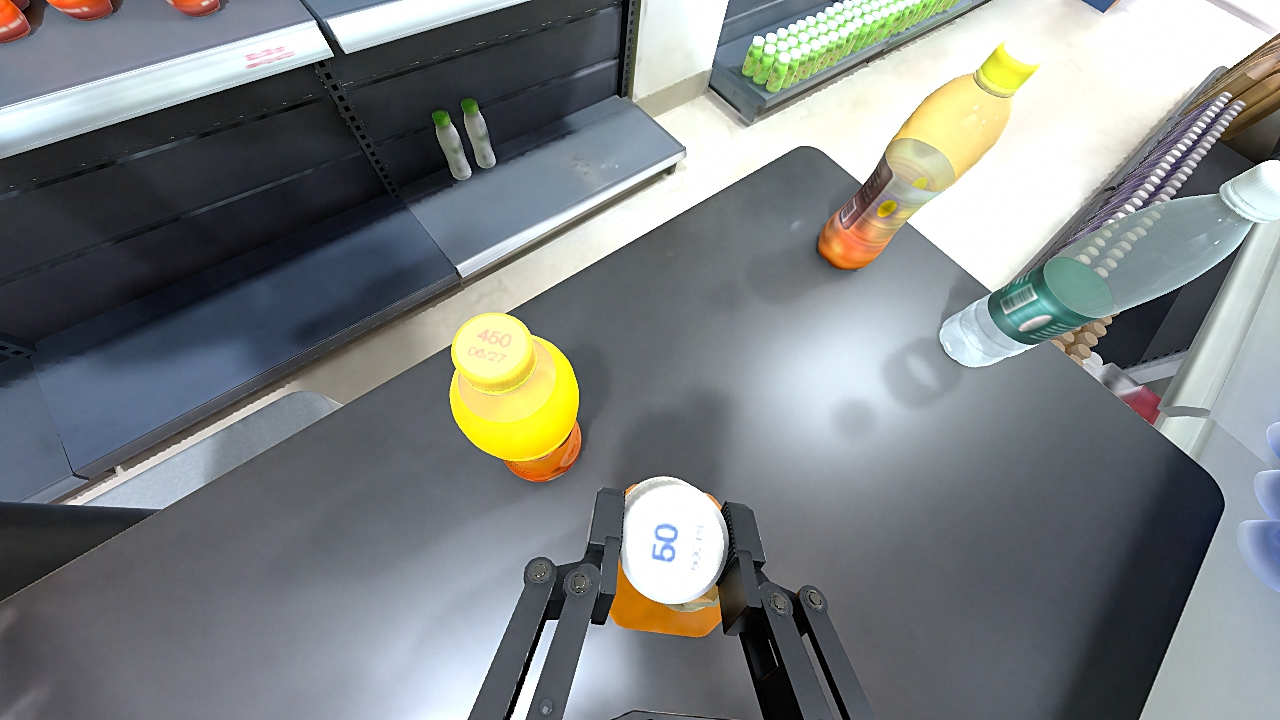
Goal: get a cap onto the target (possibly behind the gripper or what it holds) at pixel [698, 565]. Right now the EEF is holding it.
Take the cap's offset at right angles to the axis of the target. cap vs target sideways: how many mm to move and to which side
13.4 mm, right

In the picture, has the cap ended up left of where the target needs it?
Yes

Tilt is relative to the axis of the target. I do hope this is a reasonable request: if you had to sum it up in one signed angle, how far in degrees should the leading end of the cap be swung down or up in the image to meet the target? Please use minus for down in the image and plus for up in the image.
-13°

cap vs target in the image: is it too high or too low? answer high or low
high
